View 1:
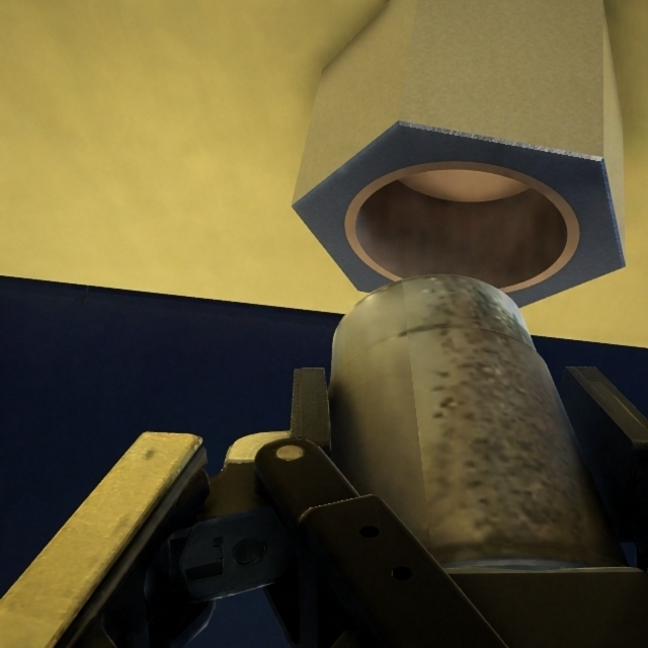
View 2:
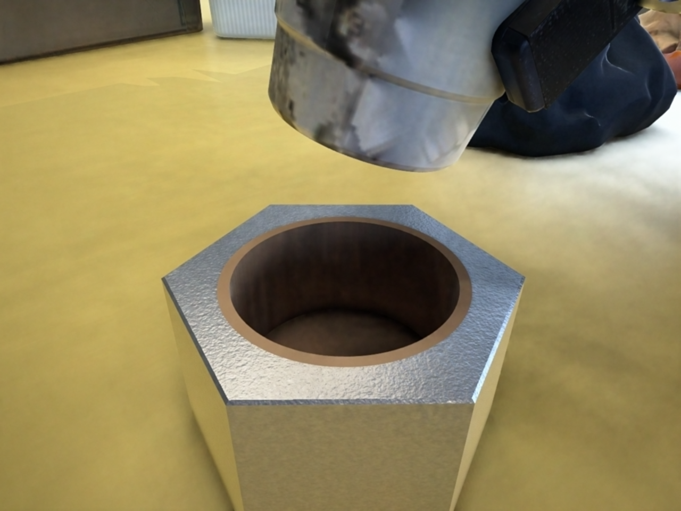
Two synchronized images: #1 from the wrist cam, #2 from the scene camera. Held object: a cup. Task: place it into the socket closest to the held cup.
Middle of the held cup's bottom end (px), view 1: (426, 336)
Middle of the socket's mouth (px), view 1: (457, 238)
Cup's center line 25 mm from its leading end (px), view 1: (438, 420)
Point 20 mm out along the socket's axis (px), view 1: (451, 297)
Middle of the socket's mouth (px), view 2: (345, 276)
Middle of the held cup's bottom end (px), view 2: (364, 126)
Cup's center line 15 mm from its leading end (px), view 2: (385, 65)
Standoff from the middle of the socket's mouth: 38 mm
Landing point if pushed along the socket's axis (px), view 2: (359, 254)
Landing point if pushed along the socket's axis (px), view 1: (440, 215)
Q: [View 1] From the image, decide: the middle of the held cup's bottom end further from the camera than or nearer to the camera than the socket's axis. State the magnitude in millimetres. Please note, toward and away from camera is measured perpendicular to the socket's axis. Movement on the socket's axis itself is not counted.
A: Nearer, 10 mm
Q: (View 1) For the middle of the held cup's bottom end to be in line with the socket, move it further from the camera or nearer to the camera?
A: Further
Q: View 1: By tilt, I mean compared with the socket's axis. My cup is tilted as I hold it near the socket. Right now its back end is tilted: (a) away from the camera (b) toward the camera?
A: b
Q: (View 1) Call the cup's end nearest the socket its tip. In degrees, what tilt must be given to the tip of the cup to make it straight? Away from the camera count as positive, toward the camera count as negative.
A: -12°
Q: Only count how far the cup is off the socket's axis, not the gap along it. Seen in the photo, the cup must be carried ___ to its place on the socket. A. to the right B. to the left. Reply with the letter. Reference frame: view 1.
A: A
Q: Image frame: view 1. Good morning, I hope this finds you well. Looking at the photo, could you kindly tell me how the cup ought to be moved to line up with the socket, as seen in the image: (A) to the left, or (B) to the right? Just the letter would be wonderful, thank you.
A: B
